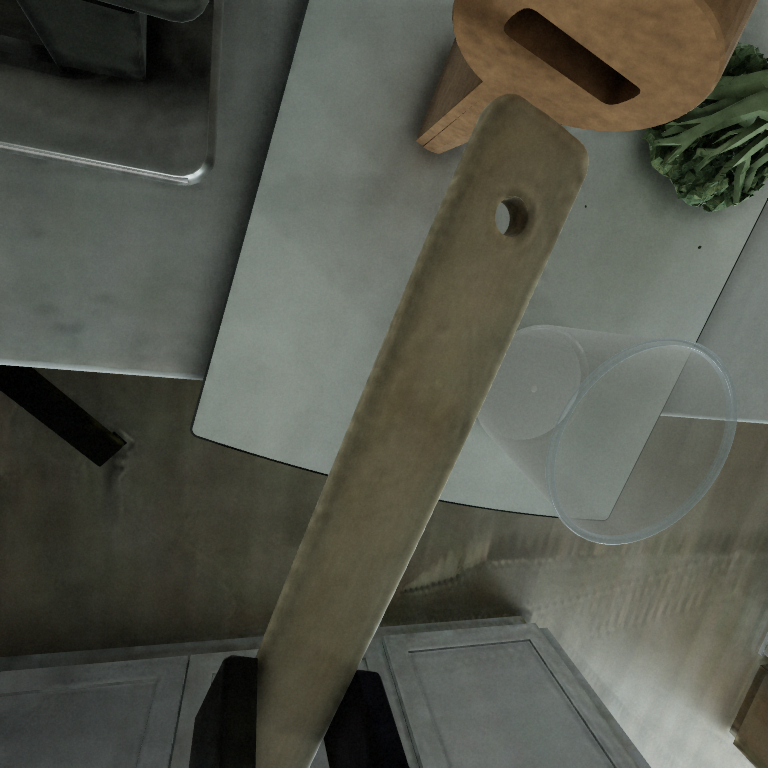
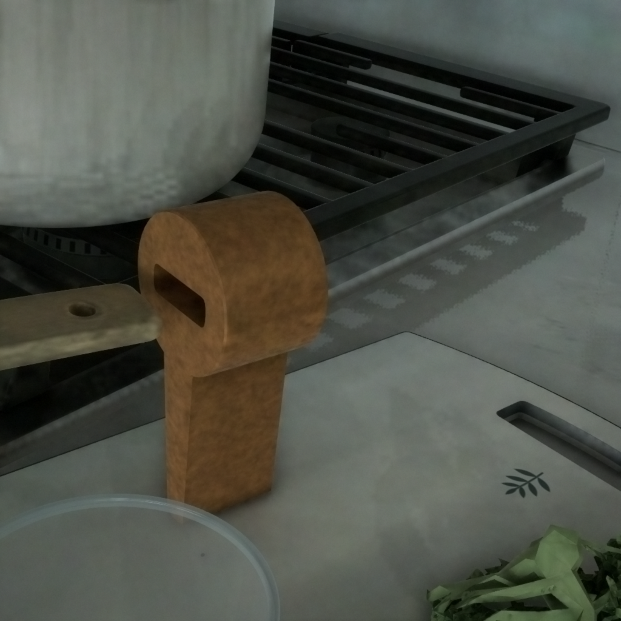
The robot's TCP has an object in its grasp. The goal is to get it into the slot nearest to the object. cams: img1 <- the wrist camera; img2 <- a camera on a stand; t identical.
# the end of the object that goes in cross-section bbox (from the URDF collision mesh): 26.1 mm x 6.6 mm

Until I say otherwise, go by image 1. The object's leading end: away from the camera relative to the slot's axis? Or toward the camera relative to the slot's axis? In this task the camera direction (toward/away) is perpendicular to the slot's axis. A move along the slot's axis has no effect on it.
Away

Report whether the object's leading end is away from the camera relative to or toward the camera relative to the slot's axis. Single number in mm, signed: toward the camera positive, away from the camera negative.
-2

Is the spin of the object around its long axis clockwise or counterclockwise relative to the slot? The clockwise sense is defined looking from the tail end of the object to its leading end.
Clockwise

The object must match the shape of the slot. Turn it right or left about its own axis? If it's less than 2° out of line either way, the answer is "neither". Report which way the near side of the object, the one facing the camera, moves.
Left

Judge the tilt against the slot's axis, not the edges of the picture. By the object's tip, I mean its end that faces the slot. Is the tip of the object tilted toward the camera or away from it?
away
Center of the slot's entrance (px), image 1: [572, 61]
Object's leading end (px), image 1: [546, 120]
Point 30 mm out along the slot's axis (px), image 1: [505, 216]
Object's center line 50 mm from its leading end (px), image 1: [443, 353]
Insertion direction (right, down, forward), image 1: [0.37, -0.91, -0.18]
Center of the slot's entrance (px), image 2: [178, 294]
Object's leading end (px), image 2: [148, 308]
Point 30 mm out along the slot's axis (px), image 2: [83, 318]
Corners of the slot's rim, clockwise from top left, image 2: [153, 261], [206, 300], [204, 330], [153, 289]
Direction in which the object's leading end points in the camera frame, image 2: [0.81, -0.16, 0.56]
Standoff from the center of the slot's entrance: 10 mm
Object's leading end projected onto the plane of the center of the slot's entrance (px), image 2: [179, 301]
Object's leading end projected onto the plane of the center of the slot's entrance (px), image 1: [569, 66]
